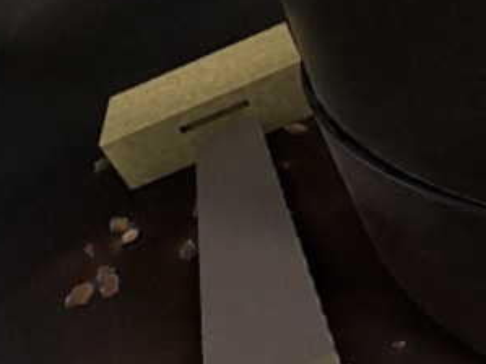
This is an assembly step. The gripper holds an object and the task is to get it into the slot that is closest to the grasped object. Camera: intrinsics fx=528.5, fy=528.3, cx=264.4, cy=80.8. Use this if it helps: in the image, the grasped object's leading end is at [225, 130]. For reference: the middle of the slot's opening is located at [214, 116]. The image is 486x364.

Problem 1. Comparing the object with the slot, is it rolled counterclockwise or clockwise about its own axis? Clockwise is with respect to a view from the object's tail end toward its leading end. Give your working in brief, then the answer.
Across its leading end, its midline runs from [202, 144] to [249, 115]
Matched to the slot, that would run from [200, 141] to [251, 118]
So it's rolled about 8° counterclockwise
Answer: Counterclockwise

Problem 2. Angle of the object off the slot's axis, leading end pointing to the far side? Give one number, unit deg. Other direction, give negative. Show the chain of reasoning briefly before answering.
Leading end at [225, 130]
50 mm back along its center line: [238, 201]
If it were straight, that would be at [236, 218]
The difference has a component of 15.2 px to the near side
At about 2.44 px/mm, that's 15.2 / 2.44 = 6.2 mm
Its tail end leans asin(6.2 / 50) = 7° that way, so its leading end points to the far side
Answer: 7

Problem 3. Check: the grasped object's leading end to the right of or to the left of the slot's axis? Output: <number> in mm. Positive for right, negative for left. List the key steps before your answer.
Leading end at [225, 130], slot at [214, 116]
Gap along the axis ≈ 5.6 mm
Pushed straight in, it lands at [224, 122]
Its miss has a component of 9.7 px right
Scale that way ≈ 2.48 px/mm
Offset = 9.7 / 2.48 = 3.9 mm
Answer: 3.9

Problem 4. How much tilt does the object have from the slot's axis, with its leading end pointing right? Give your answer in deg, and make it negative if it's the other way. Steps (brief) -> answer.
Leading end at [225, 130]
50 mm back along its center line: [238, 201]
If it were straight, that would be at [236, 218]
The difference has a component of 2.9 px right
At about 3.21 px/mm, that's 2.9 / 3.21 = 0.9 mm
Its tail end leans asin(0.9 / 50) = 1° that way, so its leading end points left
Answer: -1

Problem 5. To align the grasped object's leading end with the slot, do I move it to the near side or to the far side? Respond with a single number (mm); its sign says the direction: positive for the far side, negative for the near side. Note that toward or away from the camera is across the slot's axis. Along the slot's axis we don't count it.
-3.4

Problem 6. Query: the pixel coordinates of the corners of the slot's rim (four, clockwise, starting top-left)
[178, 128], [247, 99], [250, 105], [181, 134]

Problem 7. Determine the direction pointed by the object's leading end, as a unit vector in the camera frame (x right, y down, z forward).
[-0.15, -0.36, 0.92]

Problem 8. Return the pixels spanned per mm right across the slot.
2.5

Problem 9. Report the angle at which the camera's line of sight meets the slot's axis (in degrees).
32 degrees
